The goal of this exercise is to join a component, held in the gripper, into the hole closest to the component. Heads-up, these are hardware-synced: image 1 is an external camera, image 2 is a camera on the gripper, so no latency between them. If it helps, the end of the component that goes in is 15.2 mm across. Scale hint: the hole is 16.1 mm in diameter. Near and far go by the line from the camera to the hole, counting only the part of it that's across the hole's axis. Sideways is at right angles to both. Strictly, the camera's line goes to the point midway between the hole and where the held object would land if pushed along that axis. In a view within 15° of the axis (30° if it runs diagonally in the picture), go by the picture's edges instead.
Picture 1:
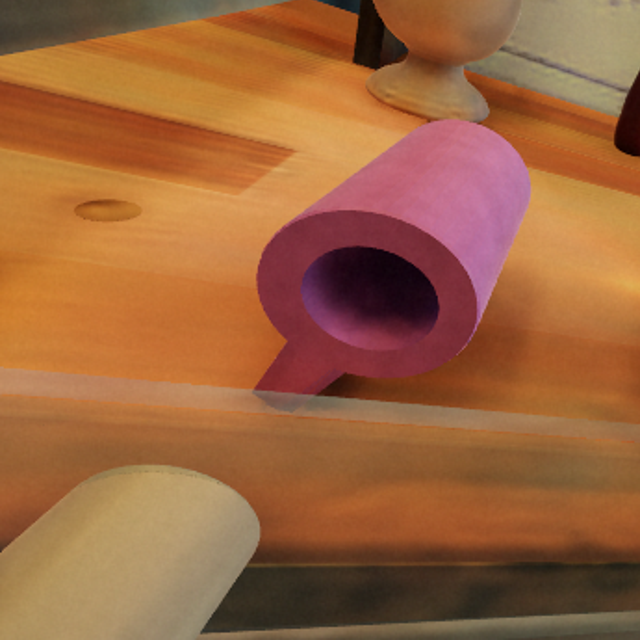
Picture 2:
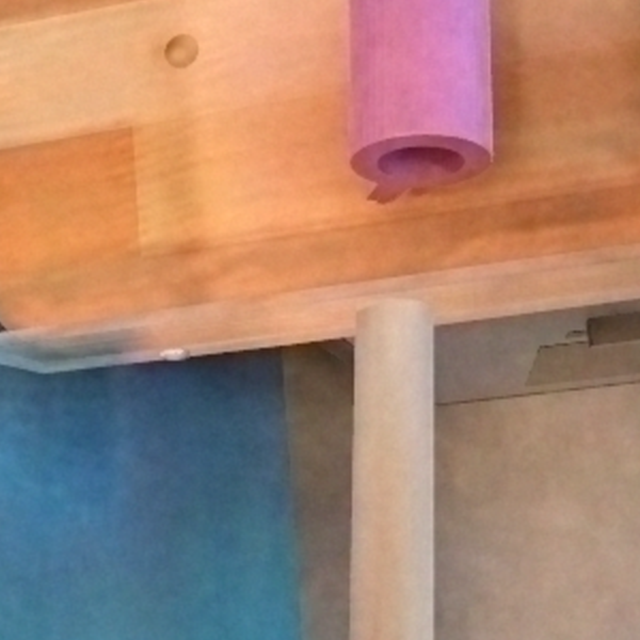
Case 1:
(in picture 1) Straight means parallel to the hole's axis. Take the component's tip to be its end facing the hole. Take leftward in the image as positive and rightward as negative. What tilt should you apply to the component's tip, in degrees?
2°
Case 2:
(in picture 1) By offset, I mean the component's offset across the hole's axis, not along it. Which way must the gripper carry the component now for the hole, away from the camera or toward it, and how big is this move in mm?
Toward the camera, 12.0 mm.
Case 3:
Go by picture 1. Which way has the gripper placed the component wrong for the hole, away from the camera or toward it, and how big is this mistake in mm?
Away from the camera, 12.0 mm.
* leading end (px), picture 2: [394, 306]
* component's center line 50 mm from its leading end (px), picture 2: [390, 574]
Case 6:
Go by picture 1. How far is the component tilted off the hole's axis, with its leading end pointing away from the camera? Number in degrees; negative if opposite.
3
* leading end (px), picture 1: [169, 522]
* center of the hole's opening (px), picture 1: [372, 301]
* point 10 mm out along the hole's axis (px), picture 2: [421, 216]
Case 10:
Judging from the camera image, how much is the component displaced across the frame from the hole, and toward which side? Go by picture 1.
1.8 mm toward the left
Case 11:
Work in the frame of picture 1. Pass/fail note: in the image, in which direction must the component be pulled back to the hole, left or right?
Right
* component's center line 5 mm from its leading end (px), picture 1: [122, 575]
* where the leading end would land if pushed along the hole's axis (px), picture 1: [310, 353]
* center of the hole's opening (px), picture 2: [420, 163]
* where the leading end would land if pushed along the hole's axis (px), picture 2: [393, 185]
